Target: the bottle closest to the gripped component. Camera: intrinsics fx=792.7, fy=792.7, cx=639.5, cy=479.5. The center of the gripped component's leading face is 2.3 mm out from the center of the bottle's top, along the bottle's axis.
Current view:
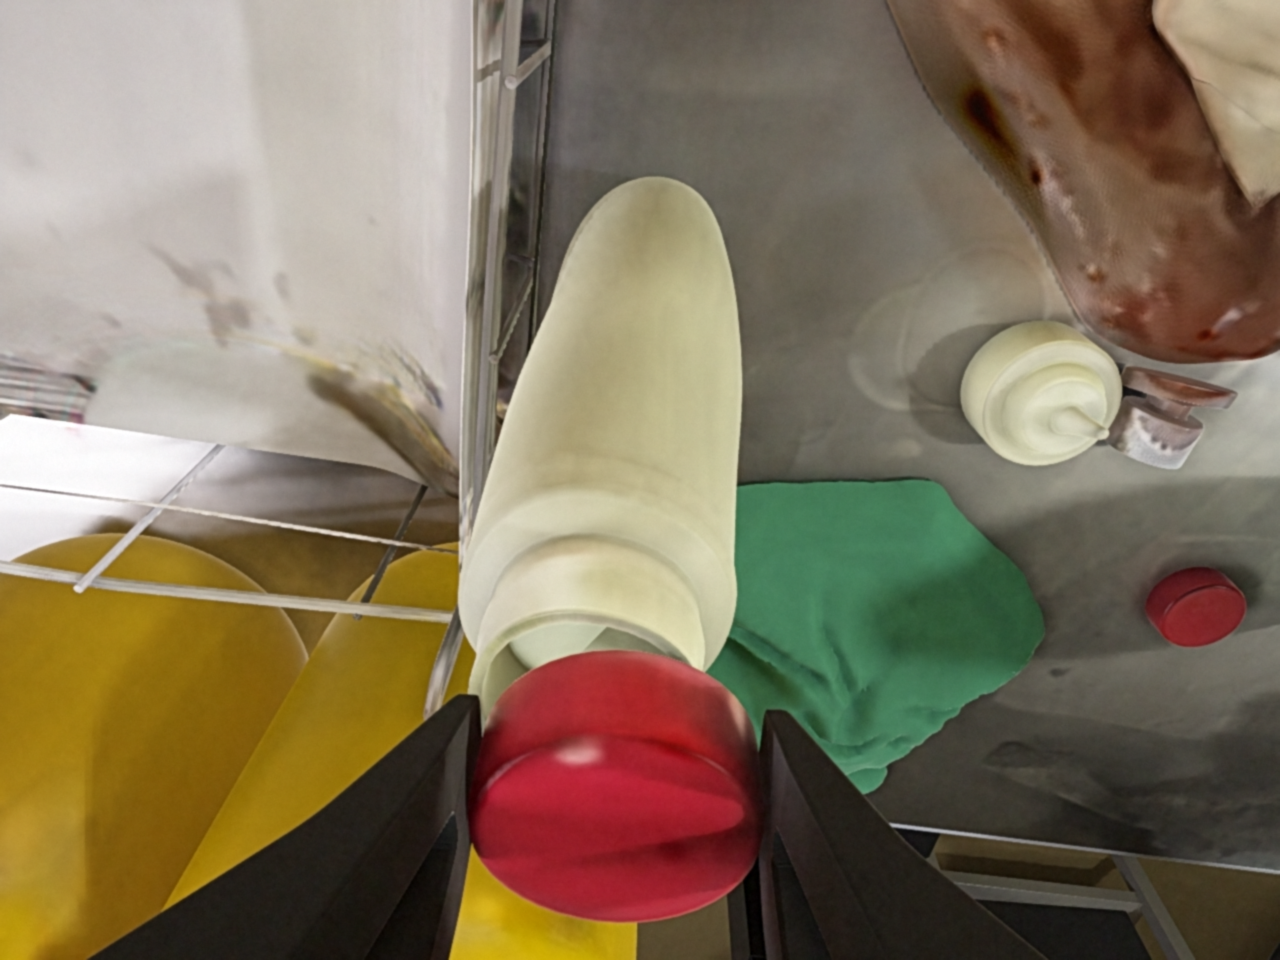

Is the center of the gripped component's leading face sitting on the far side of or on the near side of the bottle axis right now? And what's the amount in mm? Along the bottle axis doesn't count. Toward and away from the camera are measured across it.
6.0 mm to the far side
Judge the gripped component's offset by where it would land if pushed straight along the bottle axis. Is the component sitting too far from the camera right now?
Yes
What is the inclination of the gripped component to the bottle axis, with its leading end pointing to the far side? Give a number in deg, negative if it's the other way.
-1
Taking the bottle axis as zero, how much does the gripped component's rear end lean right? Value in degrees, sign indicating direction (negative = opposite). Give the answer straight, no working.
0
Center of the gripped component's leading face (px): (620, 752)
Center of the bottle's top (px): (584, 705)
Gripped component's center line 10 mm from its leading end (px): (616, 814)
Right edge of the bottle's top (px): (702, 715)
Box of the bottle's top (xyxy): [466, 611, 703, 787]
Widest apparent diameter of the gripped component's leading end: 273 px
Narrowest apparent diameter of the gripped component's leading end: 190 px
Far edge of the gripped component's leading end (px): (610, 839)
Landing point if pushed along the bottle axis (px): (620, 739)
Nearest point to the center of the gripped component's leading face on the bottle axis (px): (582, 718)
